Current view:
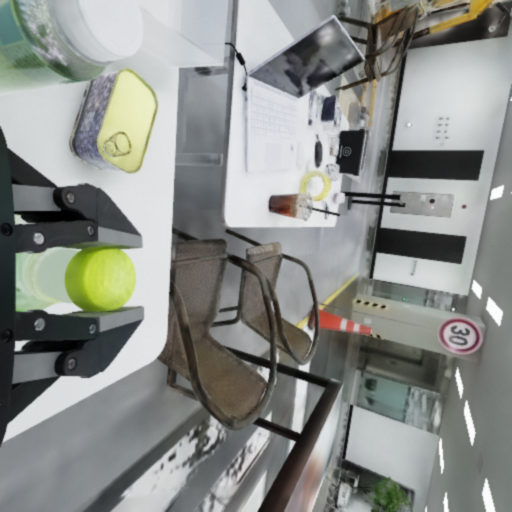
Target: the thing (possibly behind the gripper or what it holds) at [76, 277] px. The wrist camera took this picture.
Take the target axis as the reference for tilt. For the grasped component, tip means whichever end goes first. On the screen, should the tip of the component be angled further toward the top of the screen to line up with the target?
Yes
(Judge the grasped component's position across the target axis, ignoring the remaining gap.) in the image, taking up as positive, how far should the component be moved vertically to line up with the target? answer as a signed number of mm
-2 mm
